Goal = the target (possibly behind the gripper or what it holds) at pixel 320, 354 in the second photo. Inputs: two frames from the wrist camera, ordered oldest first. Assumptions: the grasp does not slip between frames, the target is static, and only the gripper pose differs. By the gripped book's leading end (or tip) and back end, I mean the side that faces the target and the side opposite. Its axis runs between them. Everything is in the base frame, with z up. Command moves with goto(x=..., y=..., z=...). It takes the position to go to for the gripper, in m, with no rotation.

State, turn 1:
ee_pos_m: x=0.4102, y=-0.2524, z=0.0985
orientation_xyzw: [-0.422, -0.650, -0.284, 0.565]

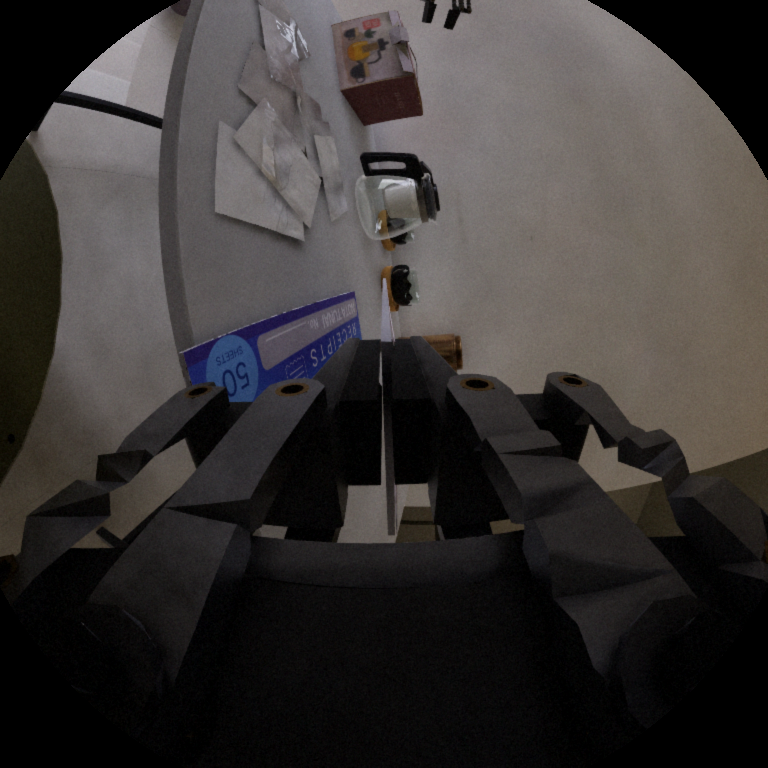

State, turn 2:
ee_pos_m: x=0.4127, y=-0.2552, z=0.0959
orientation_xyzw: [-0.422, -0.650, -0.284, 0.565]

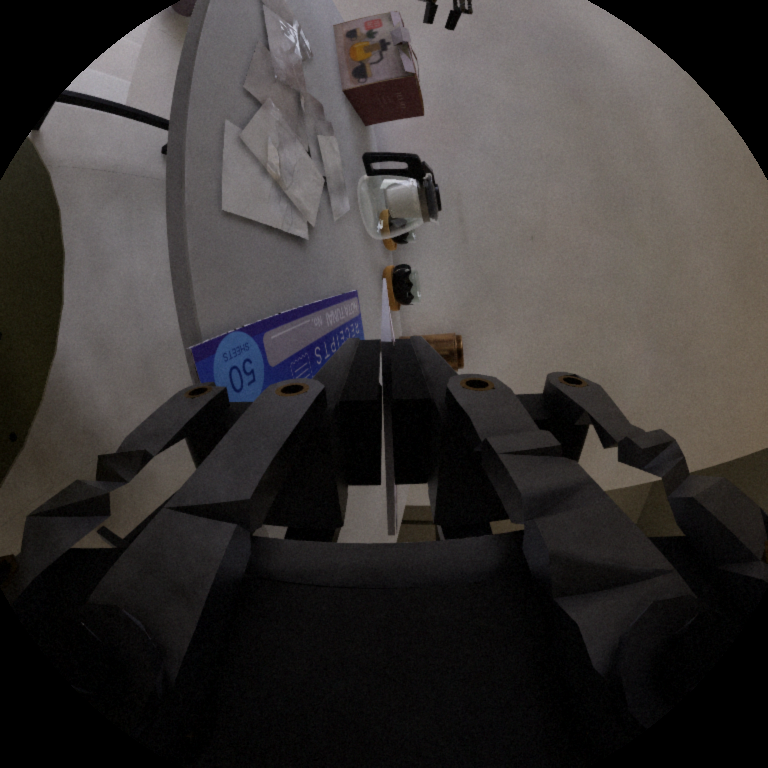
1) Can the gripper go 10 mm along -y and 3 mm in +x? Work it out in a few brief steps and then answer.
Now at x=0.4127, y=-0.2552, z=0.0959
Move by x=0.0030, y=-0.0100, z=0.0000
x: 0.4127 + 0.0030 = 0.4157
y: -0.2552 - 0.0100 = -0.2652
z: 0.0959 + 0.0000 = 0.0959
Answer: goto(x=0.4157, y=-0.2652, z=0.0959)
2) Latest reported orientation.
[-0.422, -0.650, -0.284, 0.565]
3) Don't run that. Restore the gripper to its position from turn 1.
goto(x=0.4102, y=-0.2524, z=0.0985)
